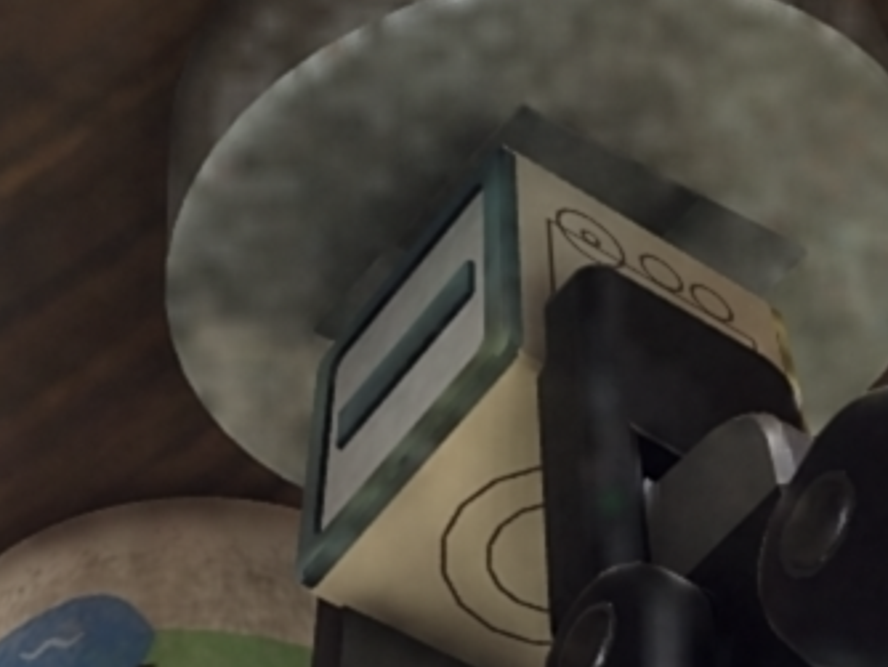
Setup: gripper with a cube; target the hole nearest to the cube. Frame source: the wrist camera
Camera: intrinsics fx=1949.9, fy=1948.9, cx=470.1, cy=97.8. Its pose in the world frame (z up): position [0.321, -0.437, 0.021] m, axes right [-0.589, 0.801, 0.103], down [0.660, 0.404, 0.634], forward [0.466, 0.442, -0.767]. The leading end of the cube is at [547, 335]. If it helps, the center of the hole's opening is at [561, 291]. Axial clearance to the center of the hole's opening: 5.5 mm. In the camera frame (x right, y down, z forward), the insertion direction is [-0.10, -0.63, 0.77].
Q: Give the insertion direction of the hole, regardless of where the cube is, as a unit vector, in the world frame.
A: [0.00, 0.00, -1.00]

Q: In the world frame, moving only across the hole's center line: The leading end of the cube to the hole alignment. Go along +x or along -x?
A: -x
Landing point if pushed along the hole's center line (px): [539, 292]
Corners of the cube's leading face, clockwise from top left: [500, 137], [783, 307], [589, 511], [315, 363]

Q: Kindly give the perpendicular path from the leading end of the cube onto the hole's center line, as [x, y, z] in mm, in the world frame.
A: [-1.1, 1.7, 0.0]
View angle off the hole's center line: 46°
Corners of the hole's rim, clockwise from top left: [520, 102], [811, 250], [595, 451], [310, 331]
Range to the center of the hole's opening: 18.3 cm

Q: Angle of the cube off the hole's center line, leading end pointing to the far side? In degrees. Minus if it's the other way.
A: 11

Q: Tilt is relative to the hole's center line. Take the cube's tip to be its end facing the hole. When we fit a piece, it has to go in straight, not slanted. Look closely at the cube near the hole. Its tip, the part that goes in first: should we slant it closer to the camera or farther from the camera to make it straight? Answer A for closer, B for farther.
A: A

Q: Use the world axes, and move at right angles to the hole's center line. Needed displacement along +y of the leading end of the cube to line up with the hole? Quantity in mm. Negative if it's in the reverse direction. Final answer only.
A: 1.7

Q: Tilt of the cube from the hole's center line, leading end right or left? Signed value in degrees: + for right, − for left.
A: 4
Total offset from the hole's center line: 2.0 mm
